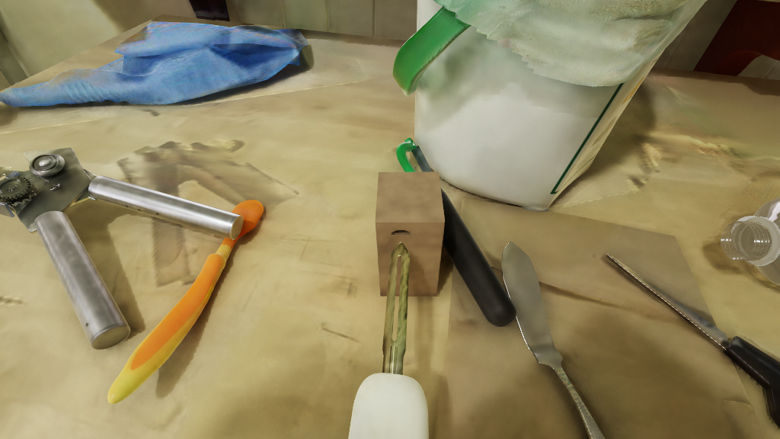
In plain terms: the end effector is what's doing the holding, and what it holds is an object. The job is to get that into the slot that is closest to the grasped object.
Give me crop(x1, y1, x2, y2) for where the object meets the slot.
crop(340, 190, 440, 290)
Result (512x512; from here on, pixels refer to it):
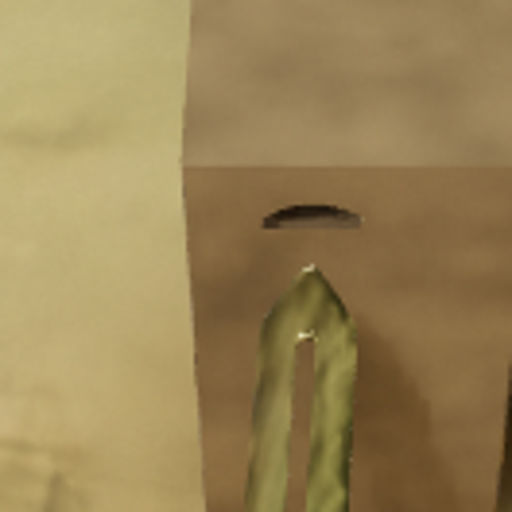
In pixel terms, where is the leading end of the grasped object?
(311, 268)
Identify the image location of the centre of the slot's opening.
(311, 217)
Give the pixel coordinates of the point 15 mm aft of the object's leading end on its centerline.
(302, 387)
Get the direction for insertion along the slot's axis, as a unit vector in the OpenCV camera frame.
[0.02, -0.69, 0.72]
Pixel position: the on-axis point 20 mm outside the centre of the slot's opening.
(311, 360)
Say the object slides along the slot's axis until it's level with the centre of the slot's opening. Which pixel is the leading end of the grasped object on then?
(311, 201)
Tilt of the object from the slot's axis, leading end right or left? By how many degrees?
3 deg right
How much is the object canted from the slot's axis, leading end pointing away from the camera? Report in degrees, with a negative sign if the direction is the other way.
-4
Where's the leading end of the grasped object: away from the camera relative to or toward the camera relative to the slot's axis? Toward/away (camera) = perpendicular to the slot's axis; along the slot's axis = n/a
Toward
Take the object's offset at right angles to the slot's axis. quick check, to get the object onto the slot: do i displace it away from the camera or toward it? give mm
away from the camera, 2.3 mm
